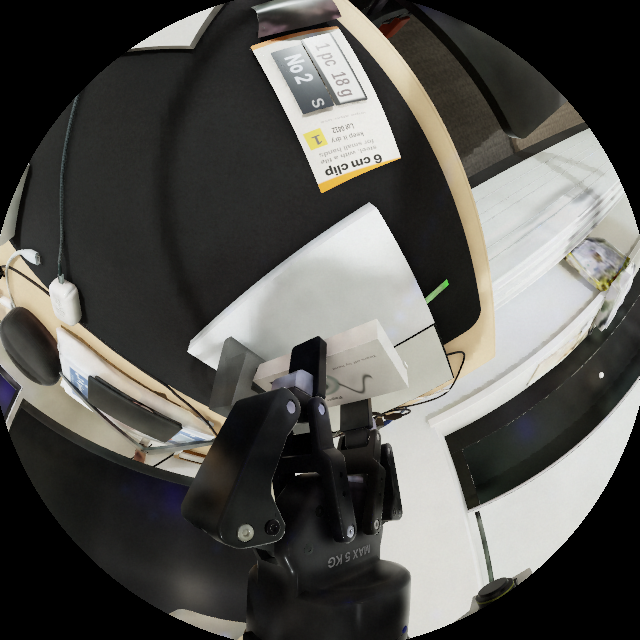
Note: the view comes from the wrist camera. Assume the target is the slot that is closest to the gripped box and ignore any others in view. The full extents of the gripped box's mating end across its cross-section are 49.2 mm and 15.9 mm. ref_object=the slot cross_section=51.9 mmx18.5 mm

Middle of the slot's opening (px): (278, 392)
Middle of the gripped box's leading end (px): (278, 390)
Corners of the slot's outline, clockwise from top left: (256, 367), (300, 395), (297, 414), (250, 389)
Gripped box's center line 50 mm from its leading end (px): (332, 375)
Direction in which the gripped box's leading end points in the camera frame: [-0.81, 0.36, 0.46]
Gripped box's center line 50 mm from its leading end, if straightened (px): (332, 376)
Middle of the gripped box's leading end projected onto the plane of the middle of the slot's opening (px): (275, 391)

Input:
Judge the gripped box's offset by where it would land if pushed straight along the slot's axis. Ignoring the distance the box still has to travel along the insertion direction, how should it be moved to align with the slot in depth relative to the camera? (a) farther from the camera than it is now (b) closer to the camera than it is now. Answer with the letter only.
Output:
a

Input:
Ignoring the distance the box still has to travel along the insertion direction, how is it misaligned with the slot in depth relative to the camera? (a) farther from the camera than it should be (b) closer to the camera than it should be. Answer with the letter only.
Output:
b

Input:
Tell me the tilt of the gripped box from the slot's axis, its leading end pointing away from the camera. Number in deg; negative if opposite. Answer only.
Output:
0

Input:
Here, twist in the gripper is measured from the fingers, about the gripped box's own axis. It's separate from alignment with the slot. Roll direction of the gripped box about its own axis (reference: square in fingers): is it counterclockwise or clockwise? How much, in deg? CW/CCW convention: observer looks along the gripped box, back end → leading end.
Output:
Clockwise, 7°

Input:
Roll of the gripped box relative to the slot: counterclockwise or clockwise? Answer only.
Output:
Clockwise

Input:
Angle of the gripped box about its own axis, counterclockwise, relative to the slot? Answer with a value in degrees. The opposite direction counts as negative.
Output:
-7
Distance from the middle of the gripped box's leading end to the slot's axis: 2.8 mm
